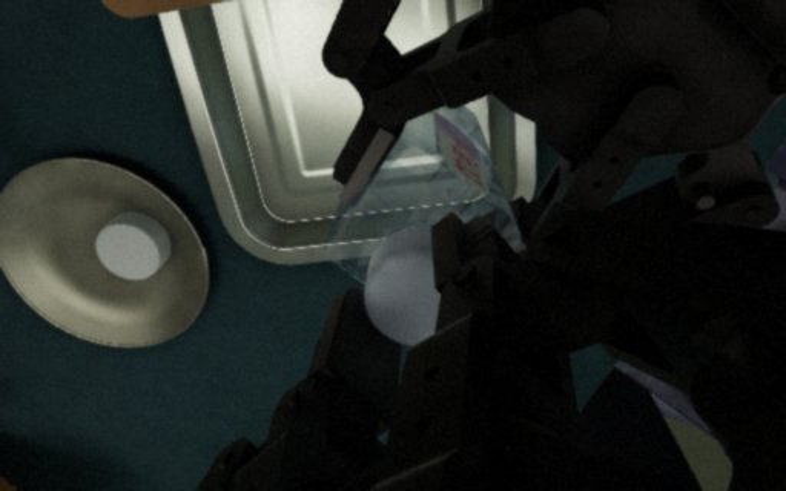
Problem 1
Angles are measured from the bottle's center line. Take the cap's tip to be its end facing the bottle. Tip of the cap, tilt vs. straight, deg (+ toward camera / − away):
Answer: -4°
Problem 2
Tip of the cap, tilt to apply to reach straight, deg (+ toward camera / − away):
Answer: 4°
